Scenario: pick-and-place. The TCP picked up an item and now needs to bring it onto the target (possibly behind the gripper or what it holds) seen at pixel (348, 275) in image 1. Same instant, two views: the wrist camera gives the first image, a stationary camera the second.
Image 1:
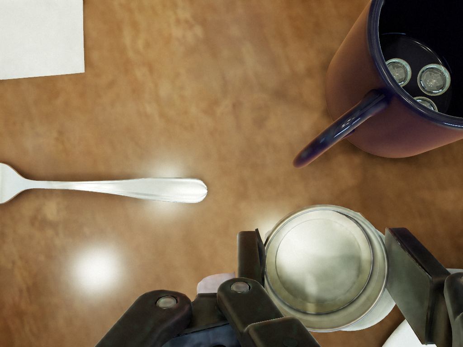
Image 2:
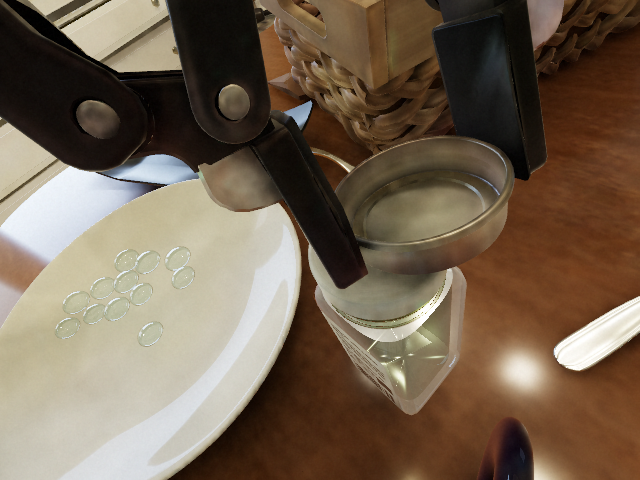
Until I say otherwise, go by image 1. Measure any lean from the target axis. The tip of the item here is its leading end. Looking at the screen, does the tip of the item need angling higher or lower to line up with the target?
Lower

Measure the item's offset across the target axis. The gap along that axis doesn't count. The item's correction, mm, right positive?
12.3 mm

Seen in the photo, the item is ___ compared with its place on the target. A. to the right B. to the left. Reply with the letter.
B

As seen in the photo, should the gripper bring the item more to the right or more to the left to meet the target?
It should bring it more to the right.

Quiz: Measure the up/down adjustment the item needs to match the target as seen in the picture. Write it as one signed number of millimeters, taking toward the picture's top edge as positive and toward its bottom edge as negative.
-6.0 mm
